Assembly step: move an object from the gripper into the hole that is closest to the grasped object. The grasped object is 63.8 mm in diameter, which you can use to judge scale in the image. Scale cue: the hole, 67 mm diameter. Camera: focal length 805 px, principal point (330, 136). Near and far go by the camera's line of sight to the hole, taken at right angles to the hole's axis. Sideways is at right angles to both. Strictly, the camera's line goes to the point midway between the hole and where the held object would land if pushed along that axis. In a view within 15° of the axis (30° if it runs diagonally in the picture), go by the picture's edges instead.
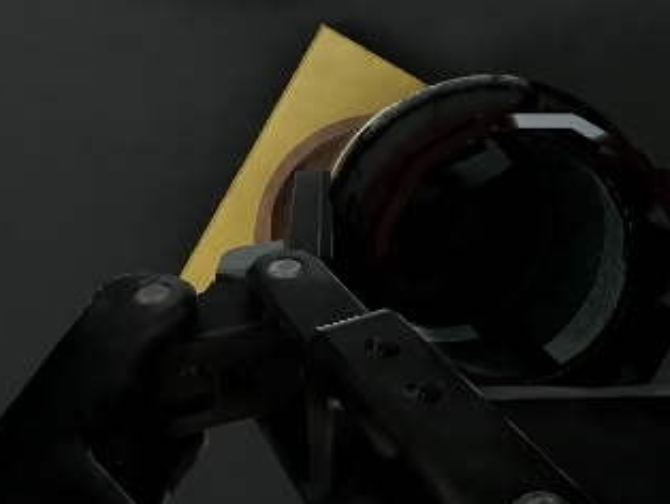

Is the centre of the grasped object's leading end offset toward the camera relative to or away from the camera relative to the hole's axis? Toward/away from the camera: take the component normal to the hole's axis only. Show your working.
Leading end at (430, 209), hole at (380, 239)
Gap along the axis ≈ 4.7 mm
Pushed straight in, it lands at (428, 205)
Its miss has a component of 11.9 px toward the camera
Scale that way ≈ 3.29 px/mm
Offset = 11.9 / 3.29 = 3.6 mm
Answer: toward

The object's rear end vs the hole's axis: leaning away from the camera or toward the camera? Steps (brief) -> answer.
Leading end at (430, 209)
50 mm back along its center line: (460, 227)
If it were straight, that would be at (460, 259)
The difference has a component of 28.5 px toward the camera
At about 4.24 px/mm, that's 28.5 / 4.24 = 6.7 mm
Its rear end leans asin(6.7 / 50) = 8° that way, so its leading end points away from the camera
Answer: toward
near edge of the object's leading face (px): (387, 113)
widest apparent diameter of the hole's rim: 226 px
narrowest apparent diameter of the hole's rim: 218 px
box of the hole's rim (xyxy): [268, 127, 493, 346]
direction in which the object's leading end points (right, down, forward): [-0.01, 0.01, 1.00]
